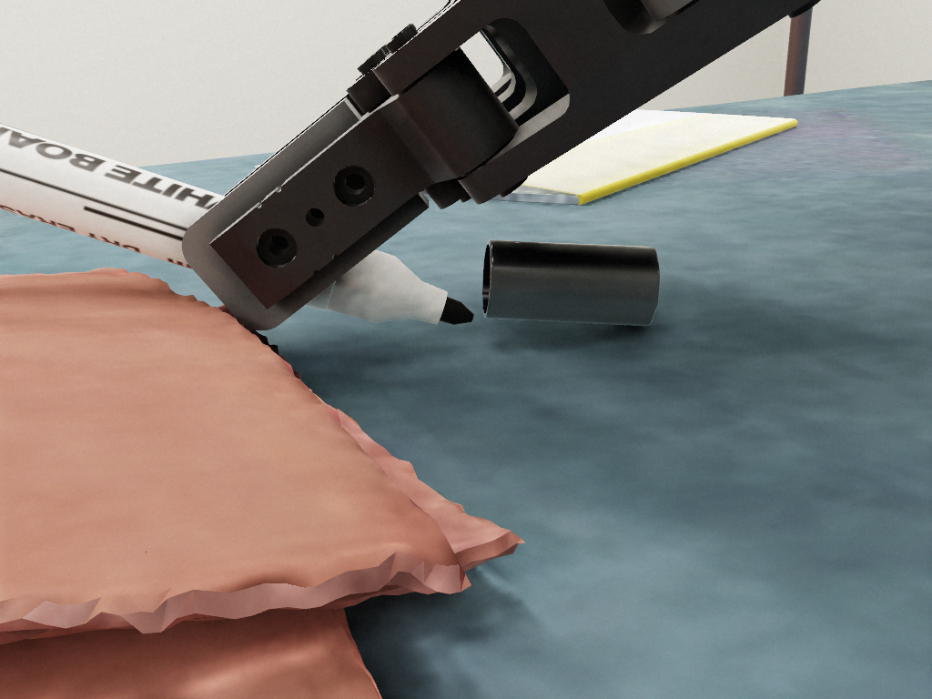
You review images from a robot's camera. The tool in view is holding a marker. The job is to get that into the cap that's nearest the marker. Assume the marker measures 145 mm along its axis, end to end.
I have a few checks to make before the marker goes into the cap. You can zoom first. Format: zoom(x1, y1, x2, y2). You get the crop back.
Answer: zoom(300, 220, 520, 440)
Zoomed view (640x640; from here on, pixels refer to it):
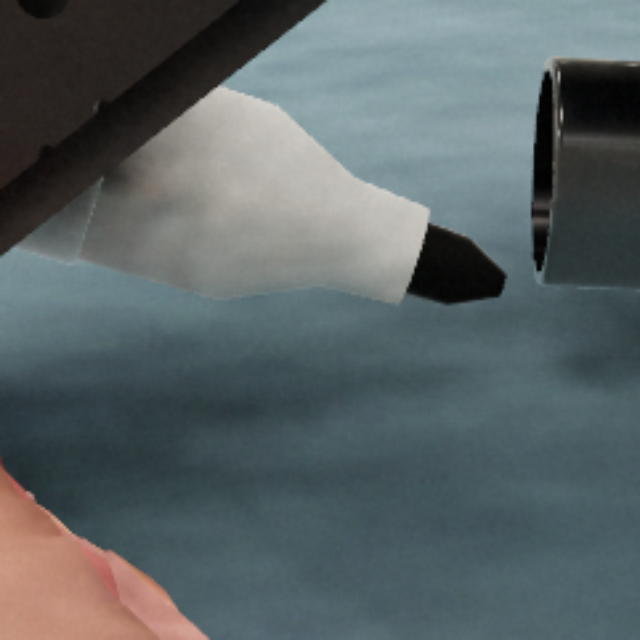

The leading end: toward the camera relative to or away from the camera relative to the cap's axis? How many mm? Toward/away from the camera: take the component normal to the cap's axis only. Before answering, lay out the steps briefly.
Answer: Leading end at (502, 285), cap at (543, 171)
Gap along the axis ≈ 2.5 mm
Pushed straight in, it lands at (541, 286)
Its miss has a component of 3.4 px toward the camera
Scale that way ≈ 1.57 px/mm
Offset = 3.4 / 1.57 = 2.2 mm
=> Toward, 2.2 mm

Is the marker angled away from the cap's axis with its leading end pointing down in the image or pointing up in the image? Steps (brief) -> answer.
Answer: Leading end at (502, 285)
20 mm back along its center line: (201, 188)
If it were straight, that would be at (186, 272)
The difference has a component of 84.8 px up in the image
At about 15.94 px/mm, that's 84.8 / 15.94 = 5.3 mm
Its rear end leans asin(5.3 / 20) = 15° that way, so its leading end points down in the image
=> Down

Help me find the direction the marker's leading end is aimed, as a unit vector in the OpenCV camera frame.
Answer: [0.94, 0.30, 0.14]

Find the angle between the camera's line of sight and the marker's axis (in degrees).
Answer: 82°
